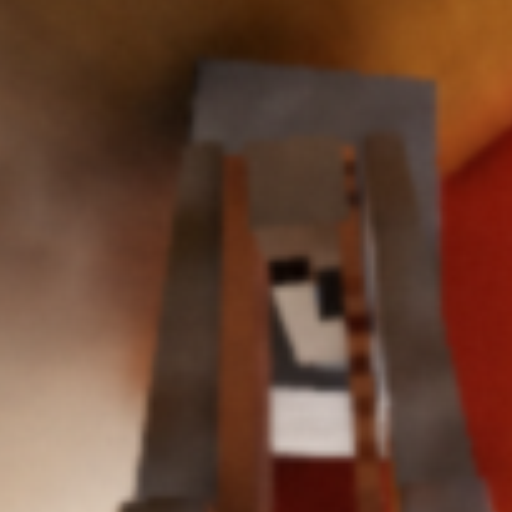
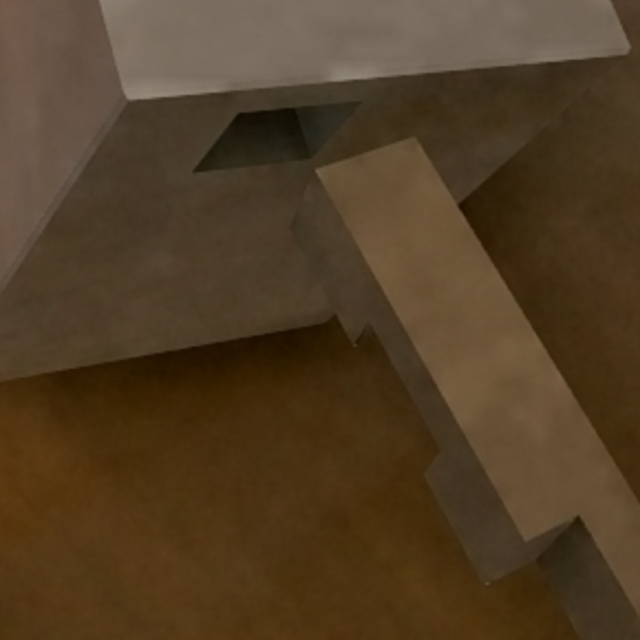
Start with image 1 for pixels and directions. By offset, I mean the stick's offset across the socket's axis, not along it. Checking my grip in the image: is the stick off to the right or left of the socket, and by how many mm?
Left, 4.0 mm
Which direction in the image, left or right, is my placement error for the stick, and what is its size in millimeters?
Left, 4.0 mm
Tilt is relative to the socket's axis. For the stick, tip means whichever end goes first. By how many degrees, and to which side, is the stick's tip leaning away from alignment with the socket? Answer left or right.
5 degrees, right
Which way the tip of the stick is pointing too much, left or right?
It points too much to the right.
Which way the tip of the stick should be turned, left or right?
It should be turned to the left.
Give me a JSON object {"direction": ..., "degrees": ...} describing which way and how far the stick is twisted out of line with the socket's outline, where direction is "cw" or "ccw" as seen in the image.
{"direction": "ccw", "degrees": 7}
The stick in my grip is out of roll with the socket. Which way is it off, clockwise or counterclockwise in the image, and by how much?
Counterclockwise, by 7°.
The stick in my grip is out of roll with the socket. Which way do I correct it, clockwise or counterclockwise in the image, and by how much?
Clockwise, by 7°.
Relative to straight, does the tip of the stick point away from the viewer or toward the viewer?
away
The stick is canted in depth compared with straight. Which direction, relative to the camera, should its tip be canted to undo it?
Toward the camera
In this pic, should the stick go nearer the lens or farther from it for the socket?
Farther
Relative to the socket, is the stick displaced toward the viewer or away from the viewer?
Toward the viewer
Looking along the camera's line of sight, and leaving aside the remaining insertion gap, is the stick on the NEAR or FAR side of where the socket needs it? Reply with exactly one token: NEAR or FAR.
NEAR
